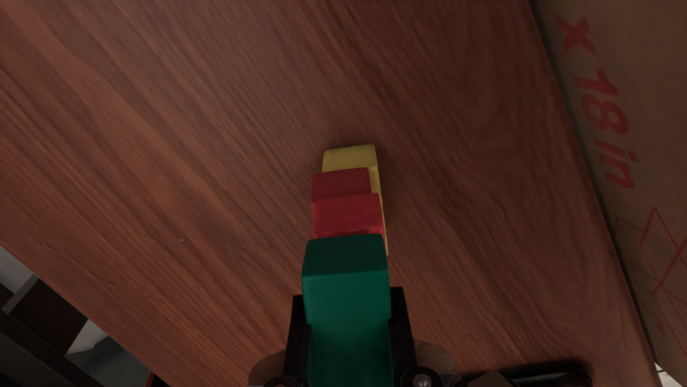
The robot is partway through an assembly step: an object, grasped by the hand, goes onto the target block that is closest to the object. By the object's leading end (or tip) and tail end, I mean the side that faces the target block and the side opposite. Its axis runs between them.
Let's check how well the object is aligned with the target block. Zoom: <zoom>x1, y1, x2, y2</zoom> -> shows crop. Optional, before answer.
<zoom>240, 147, 480, 387</zoom>
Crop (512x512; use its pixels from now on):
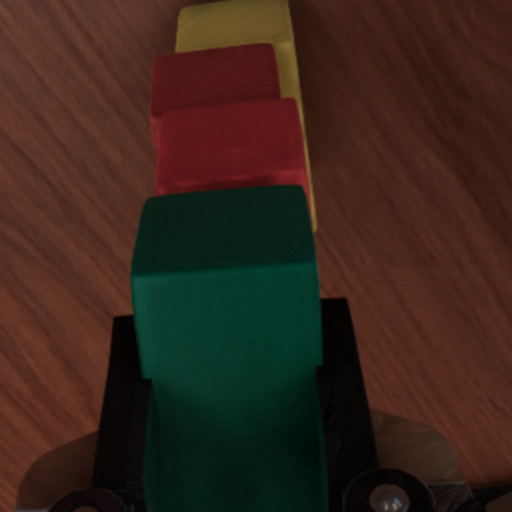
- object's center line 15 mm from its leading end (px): (238, 379)
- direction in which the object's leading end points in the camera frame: [0.00, -0.34, 0.94]
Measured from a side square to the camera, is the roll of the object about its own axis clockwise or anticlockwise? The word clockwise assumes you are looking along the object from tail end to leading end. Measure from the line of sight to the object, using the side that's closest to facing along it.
anticlockwise
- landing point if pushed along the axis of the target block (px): (236, 293)
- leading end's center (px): (237, 330)
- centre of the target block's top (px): (245, 301)
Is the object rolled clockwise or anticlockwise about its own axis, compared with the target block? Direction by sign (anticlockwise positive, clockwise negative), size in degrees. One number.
-1
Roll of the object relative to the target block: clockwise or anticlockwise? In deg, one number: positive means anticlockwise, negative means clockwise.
-1
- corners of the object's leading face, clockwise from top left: (143, 194), (303, 181), (321, 452), (178, 462)
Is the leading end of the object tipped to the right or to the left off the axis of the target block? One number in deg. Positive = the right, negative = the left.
0
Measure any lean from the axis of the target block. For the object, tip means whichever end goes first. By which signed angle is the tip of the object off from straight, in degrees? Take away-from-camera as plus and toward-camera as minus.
+10°
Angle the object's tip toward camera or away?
toward
